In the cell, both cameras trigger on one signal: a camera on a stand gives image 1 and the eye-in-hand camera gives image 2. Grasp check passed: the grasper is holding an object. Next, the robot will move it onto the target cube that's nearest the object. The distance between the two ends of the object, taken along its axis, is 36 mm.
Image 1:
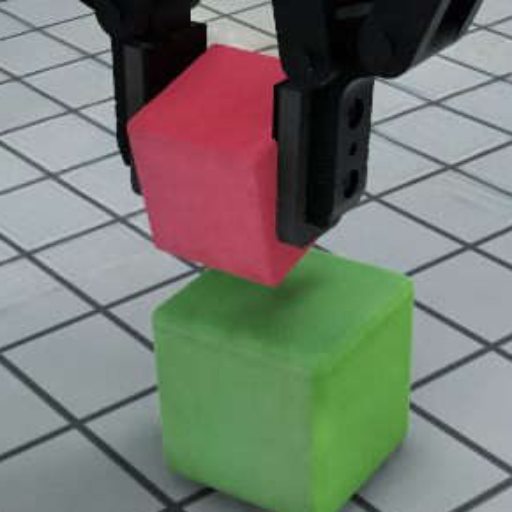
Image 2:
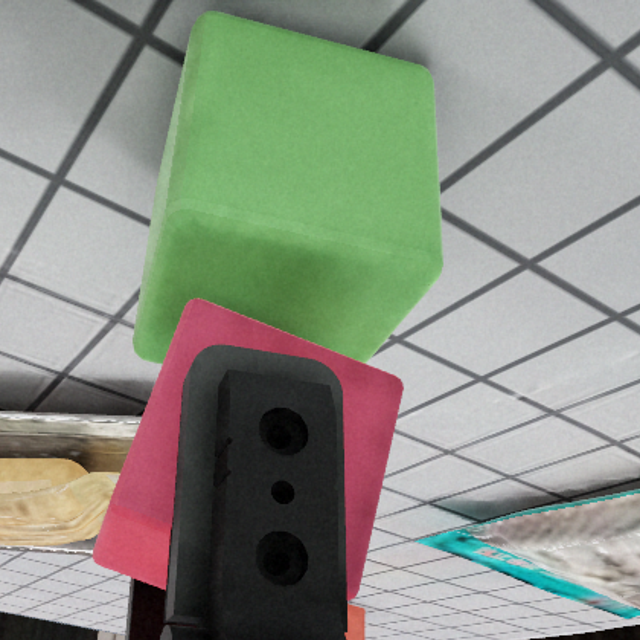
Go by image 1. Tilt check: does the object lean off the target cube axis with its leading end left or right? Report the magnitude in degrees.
5 degrees right

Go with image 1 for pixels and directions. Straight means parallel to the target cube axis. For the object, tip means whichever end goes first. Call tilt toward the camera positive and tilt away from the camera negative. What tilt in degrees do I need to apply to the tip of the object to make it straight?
+11°

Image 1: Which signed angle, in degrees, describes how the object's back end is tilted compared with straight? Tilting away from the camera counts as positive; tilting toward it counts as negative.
-11°

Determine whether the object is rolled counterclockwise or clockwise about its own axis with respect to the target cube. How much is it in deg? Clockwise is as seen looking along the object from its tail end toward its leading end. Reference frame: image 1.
0 degrees

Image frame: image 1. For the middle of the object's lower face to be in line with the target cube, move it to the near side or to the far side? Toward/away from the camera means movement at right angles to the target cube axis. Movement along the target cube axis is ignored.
Near side

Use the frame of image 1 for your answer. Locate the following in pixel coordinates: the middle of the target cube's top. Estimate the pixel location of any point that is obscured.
(283, 290)

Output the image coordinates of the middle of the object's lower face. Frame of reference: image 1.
(253, 225)

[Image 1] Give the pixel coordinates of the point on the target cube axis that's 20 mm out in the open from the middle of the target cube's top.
(282, 218)

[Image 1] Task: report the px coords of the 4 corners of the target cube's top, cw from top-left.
(149, 308), (255, 228), (414, 273), (317, 364)

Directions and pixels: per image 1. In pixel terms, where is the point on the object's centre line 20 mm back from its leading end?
(242, 157)

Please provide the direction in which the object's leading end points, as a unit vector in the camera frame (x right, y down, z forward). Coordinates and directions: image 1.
[0.13, 0.67, 0.73]

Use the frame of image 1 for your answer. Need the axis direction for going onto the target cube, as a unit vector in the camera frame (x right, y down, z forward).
[0.04, 0.80, 0.60]

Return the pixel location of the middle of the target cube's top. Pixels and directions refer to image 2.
(268, 325)

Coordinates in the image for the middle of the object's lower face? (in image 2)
(268, 383)

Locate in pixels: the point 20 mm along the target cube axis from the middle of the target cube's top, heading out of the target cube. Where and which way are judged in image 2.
(262, 418)

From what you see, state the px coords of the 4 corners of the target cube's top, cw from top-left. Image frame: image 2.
(172, 218), (443, 277), (336, 401), (133, 362)

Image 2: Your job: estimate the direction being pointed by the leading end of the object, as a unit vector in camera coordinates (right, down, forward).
[0.30, -0.86, 0.41]

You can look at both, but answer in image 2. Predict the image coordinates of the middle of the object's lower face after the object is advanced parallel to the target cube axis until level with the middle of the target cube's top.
(273, 303)

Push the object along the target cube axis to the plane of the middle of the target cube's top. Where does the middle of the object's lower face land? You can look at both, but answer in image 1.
(256, 285)
